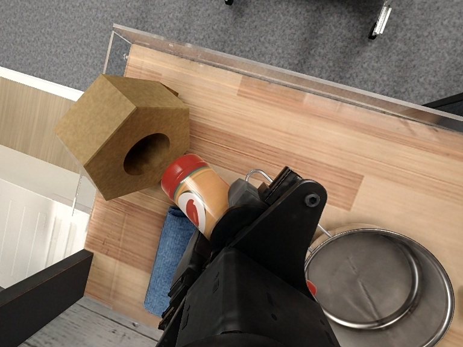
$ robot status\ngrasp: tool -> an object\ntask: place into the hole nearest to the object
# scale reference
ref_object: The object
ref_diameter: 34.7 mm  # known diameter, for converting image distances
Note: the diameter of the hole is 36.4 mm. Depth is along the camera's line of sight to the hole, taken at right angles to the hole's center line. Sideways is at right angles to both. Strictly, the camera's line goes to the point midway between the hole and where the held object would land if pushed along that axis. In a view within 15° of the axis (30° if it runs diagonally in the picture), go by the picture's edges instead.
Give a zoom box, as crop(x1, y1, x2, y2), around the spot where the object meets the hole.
crop(60, 100, 240, 280)
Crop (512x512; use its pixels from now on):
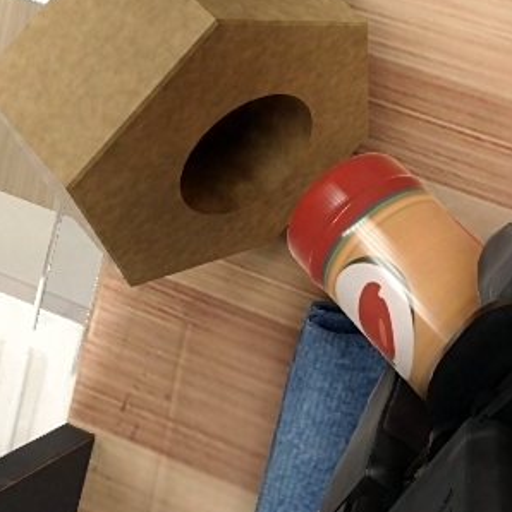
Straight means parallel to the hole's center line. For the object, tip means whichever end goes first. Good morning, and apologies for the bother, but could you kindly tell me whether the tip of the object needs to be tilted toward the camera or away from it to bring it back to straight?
Toward
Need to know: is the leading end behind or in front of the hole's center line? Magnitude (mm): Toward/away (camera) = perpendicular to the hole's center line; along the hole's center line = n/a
9.2 mm behind
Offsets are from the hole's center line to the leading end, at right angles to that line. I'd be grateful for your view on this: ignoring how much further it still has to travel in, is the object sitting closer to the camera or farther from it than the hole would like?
farther
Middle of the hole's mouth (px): [250, 156]
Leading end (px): [340, 201]
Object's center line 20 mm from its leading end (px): [391, 254]
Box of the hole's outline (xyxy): [180, 94, 311, 214]
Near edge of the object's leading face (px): [314, 174]
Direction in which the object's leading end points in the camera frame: [-0.69, -0.62, 0.38]
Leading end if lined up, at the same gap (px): [304, 211]
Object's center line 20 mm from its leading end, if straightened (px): [395, 255]
